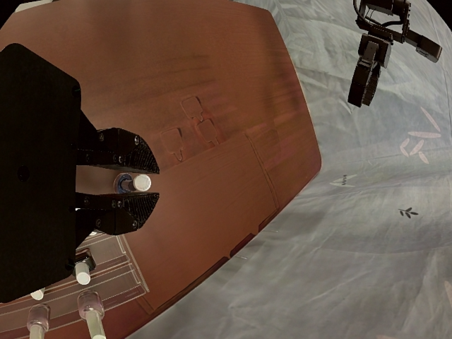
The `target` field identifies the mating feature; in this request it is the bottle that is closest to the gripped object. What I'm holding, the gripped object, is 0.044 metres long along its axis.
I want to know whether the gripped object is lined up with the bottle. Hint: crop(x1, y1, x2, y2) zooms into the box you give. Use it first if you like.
crop(100, 130, 200, 230)
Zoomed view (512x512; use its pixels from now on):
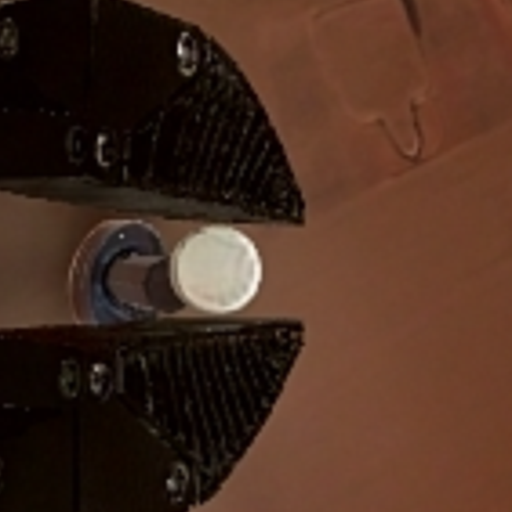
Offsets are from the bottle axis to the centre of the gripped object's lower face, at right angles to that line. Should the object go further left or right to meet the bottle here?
left
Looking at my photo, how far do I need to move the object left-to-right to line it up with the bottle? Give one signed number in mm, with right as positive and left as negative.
-2.5 mm
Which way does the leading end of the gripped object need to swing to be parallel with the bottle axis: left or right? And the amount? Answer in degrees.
15° left
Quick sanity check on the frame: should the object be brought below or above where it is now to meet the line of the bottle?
Below
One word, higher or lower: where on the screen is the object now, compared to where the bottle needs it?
higher
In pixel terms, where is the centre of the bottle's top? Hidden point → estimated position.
[169, 285]
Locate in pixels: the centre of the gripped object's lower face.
[210, 270]
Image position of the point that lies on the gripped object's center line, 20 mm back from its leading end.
[213, 270]
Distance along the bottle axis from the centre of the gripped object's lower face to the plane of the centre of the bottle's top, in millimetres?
Hard to tell from nearly end-on: about 22 to 48 mm. A side view would settle it.
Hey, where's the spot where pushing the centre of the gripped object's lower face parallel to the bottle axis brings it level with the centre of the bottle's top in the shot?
[180, 268]
